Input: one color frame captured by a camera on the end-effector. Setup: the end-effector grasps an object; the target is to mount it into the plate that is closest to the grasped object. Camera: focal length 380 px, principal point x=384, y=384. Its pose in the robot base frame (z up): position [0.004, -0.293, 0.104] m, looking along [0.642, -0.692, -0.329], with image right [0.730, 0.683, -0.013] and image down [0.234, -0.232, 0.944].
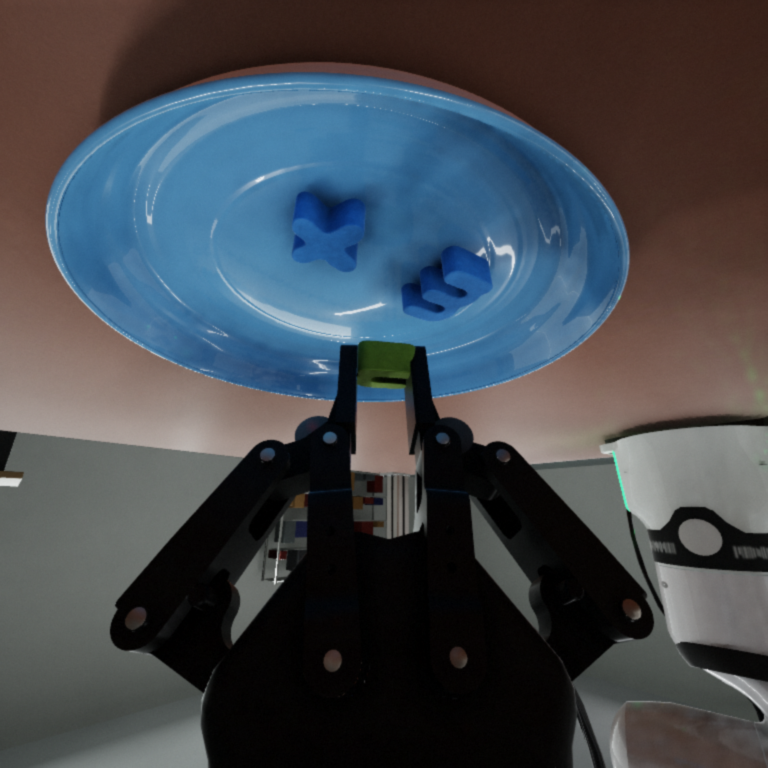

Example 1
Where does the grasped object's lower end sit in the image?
x=383, y=352
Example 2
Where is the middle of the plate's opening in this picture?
x=352, y=335
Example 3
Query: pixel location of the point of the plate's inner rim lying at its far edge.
x=356, y=401
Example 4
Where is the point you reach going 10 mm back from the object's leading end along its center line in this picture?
x=383, y=375
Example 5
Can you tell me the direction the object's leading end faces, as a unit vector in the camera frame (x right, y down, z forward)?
[0.01, -0.95, 0.31]
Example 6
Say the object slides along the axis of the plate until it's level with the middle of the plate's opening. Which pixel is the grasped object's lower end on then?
x=383, y=333
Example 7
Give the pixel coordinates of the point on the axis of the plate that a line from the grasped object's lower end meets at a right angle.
x=351, y=354
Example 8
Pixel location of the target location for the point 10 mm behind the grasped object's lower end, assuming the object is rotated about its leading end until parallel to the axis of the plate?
x=383, y=375
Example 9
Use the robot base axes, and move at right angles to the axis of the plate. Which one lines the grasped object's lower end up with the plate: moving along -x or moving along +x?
-x
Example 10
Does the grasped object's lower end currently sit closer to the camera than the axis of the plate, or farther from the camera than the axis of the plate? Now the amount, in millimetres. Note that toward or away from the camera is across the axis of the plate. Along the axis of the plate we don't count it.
Closer, 2.9 mm
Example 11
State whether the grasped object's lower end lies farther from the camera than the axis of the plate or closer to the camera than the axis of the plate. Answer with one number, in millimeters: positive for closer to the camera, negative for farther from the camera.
+2.9
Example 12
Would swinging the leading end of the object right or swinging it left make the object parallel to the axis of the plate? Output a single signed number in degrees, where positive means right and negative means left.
0
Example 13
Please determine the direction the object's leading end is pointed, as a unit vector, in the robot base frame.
[-0.02, 0.01, -1.00]
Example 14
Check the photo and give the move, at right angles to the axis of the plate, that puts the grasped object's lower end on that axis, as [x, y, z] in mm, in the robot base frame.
[-8.1, -10.6, 0.0]
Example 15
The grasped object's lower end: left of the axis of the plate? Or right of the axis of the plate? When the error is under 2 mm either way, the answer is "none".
Right
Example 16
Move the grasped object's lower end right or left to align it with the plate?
Left
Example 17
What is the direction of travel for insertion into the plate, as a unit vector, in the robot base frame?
[0.00, 0.00, -1.00]
